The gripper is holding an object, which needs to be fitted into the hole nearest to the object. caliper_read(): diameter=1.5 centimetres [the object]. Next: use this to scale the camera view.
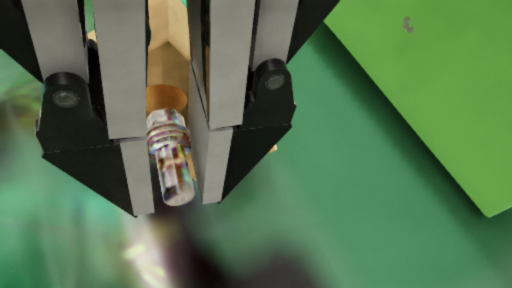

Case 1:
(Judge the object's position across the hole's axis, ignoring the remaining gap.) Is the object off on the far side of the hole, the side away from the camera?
Yes

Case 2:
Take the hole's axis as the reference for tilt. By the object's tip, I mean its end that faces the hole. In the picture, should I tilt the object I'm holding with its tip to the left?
No

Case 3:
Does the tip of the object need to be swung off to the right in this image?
Yes.
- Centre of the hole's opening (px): (162, 100)
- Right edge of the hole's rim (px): (187, 101)
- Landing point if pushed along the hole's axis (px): (163, 110)
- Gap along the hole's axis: 3.5 mm

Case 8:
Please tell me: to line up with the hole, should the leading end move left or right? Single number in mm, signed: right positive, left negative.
-0.2
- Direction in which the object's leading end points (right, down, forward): [-0.28, -0.84, 0.47]
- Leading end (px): (163, 118)
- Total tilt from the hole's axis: 9.3°
